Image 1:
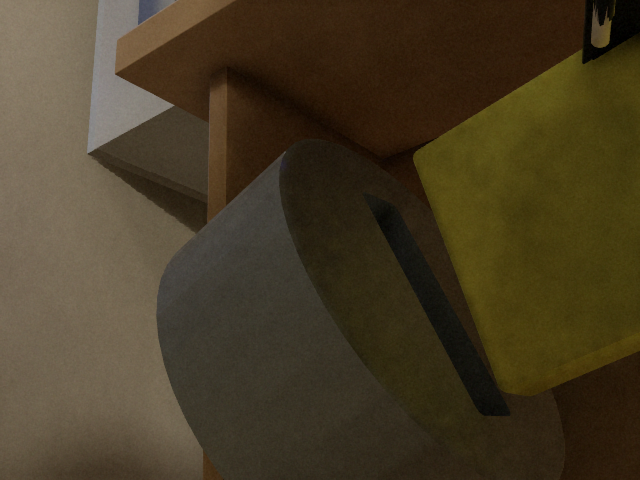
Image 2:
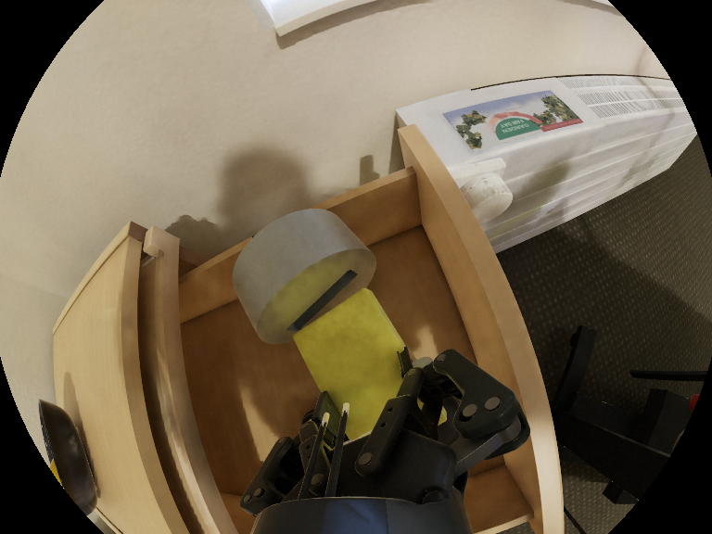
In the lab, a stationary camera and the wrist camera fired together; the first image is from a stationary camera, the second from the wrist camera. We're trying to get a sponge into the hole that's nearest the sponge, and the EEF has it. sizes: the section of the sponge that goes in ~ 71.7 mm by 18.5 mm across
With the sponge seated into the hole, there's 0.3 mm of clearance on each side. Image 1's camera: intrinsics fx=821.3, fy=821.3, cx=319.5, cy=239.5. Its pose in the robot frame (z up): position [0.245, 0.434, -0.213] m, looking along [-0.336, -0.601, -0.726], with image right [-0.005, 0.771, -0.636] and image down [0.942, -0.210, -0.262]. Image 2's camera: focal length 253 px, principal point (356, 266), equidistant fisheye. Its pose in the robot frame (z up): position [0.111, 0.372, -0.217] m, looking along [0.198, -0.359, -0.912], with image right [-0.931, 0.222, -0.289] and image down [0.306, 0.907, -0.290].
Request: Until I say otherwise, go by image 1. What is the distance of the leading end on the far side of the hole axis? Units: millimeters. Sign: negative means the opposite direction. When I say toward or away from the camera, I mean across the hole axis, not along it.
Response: 1
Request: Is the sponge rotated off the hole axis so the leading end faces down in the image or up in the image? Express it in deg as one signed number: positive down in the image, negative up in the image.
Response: -9
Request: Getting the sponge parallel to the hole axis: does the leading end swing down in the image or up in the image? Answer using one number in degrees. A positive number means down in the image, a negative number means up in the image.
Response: 9
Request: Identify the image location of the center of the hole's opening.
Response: (432, 298)
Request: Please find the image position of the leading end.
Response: (464, 271)
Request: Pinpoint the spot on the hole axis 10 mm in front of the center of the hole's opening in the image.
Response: (461, 277)
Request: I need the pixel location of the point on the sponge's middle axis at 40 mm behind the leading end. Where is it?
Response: (603, 199)
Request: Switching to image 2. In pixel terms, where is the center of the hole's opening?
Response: (321, 302)
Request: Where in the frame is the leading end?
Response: (330, 313)
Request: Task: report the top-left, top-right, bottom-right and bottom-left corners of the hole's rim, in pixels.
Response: (285, 330), (349, 268), (358, 274), (298, 330)
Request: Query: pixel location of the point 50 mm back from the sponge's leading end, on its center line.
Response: (362, 369)
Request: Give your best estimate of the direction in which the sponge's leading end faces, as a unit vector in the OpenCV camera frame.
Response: [-0.50, -0.79, 0.35]
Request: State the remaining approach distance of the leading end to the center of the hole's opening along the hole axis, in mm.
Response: 12 mm
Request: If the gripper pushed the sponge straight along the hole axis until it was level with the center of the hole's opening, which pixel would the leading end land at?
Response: (322, 302)
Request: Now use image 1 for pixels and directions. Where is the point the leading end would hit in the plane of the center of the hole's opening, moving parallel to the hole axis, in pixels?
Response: (432, 296)
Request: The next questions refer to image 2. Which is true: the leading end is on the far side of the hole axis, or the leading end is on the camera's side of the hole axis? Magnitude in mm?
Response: 0 mm
